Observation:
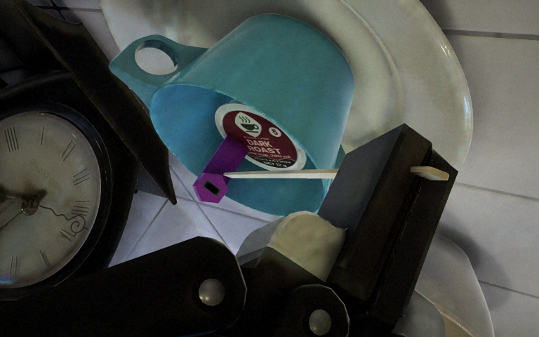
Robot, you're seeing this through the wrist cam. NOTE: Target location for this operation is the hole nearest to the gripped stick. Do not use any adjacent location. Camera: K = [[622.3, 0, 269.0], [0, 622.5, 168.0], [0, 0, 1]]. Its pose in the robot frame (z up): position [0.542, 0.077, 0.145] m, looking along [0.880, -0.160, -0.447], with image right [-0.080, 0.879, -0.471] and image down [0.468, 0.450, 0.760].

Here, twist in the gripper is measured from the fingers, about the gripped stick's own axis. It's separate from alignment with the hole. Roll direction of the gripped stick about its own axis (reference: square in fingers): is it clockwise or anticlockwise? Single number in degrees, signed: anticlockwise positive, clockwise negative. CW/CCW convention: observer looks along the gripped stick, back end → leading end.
16

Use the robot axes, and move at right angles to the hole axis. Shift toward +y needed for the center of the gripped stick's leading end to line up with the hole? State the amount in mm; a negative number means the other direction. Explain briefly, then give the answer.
Move to the right ≈ -7.4 mm, along [0.10, 0.83, -0.55]
Move toward the bottom of the picture ≈ 5.8 mm, along [0.45, 0.45, 0.77]
y: -7.4 × 0.83 + 5.8 × 0.45 = -3.5 mm
So: -3.5

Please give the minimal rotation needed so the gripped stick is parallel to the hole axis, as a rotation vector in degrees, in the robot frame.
[2, 2, 4]

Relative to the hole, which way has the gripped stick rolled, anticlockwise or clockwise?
anticlockwise

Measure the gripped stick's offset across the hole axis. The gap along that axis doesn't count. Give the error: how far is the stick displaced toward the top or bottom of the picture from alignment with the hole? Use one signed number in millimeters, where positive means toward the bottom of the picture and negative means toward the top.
-5.8 mm

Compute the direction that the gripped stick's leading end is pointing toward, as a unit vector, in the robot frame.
[0.87, -0.39, -0.29]

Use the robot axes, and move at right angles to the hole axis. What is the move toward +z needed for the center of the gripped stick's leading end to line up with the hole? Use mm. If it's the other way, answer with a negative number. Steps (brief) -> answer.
Move to the right ≈ -7.4 mm, along [0.10, 0.83, -0.55]
Move toward the bottom of the picture ≈ 5.8 mm, along [0.45, 0.45, 0.77]
z: -7.4 × -0.55 + 5.8 × 0.77 = 8.5 mm
So: 8.5

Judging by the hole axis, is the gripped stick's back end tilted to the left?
no

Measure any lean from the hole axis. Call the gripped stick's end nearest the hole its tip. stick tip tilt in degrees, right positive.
-5

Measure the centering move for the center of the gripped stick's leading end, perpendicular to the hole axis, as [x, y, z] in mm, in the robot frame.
[1.9, -3.6, 8.5]
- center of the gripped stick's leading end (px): (228, 175)
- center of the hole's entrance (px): (211, 188)
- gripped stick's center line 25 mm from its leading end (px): (241, 175)

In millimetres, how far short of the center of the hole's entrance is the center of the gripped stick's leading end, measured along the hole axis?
Hard to tell when looking along the axis: probably 0 to 15 mm. A look from the side would settle it.
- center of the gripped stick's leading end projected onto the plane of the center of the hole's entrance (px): (228, 175)
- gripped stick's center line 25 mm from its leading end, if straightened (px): (236, 174)
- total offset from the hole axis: 9.4 mm
